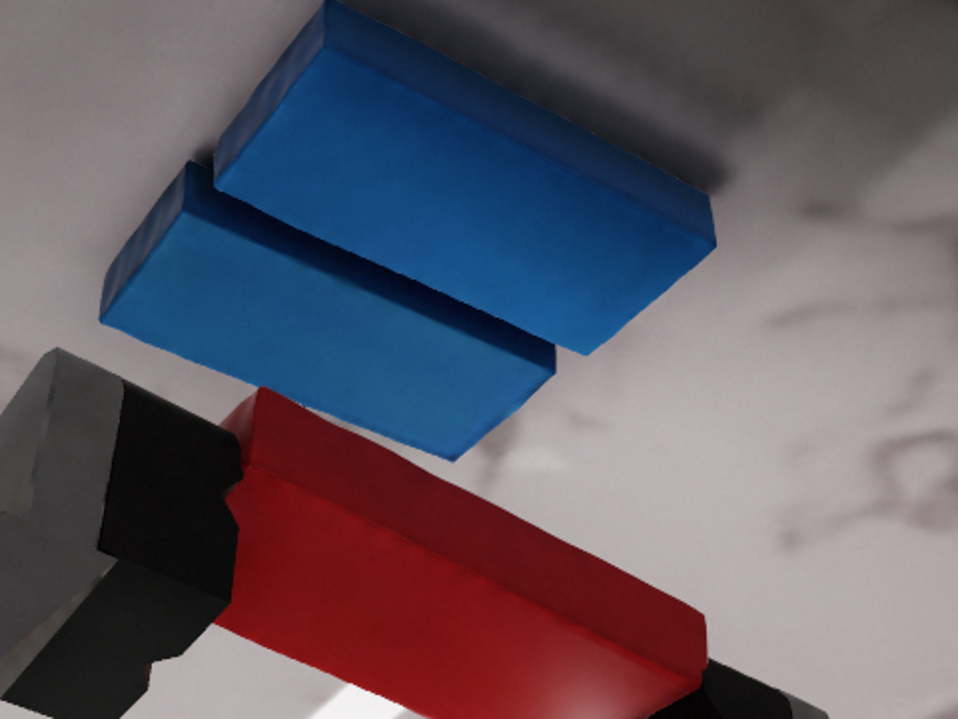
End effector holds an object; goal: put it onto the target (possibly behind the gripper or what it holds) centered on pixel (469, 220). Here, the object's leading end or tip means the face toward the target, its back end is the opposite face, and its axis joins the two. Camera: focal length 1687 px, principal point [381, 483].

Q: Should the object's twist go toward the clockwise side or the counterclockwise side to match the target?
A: counterclockwise
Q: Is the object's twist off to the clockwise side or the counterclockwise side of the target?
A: clockwise
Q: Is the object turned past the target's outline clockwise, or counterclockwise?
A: clockwise
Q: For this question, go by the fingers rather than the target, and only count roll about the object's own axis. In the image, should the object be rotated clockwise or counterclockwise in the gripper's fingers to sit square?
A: counterclockwise
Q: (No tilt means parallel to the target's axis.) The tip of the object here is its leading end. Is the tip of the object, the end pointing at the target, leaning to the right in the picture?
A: Yes
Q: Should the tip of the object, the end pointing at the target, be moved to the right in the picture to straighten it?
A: No
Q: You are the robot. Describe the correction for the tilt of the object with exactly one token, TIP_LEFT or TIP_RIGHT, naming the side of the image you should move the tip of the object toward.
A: TIP_LEFT
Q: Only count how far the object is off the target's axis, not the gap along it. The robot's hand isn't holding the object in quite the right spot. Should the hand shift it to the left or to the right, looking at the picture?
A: It should shift it to the right.
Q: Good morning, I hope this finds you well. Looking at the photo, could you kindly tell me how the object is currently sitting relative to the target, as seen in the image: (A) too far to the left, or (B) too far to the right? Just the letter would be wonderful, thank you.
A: A
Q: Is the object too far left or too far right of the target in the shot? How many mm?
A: Left, 4.2 mm
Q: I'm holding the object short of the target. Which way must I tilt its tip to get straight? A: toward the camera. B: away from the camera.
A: A
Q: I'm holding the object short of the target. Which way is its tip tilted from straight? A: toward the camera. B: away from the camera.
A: B
